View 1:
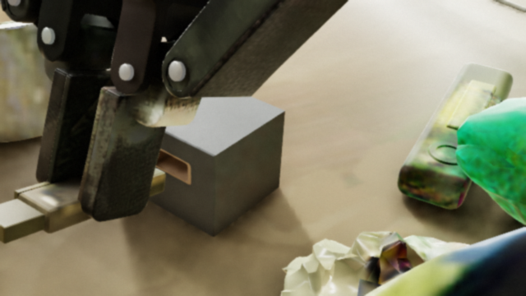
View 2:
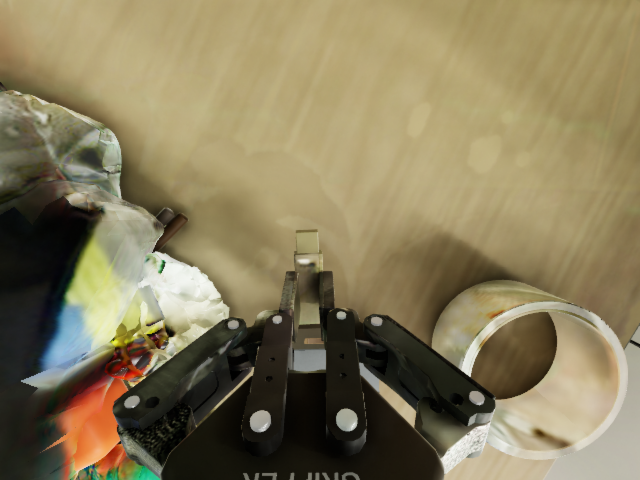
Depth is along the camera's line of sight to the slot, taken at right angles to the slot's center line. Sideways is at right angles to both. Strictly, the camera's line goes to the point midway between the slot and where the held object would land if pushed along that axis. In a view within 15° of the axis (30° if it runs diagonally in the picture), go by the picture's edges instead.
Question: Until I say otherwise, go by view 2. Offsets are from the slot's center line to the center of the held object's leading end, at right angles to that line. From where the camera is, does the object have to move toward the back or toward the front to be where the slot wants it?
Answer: back
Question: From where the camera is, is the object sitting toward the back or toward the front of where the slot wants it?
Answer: front
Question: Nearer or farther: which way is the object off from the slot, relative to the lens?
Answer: Nearer
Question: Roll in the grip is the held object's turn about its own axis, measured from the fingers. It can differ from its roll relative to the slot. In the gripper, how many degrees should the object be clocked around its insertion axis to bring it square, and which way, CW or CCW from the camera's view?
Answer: 3° CW
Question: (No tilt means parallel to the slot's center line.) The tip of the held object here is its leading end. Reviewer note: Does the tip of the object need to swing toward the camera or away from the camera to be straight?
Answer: The tip needs to swing 13° toward the camera.
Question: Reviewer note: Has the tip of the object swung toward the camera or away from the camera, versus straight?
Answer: The tip has swung 13° away from the camera.
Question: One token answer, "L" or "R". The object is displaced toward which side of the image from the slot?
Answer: L
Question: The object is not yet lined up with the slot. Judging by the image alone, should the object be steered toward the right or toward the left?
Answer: Toward the right
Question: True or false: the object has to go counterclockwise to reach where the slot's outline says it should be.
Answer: False.
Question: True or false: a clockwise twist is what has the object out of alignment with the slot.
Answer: False
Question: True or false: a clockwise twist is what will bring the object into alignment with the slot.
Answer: True
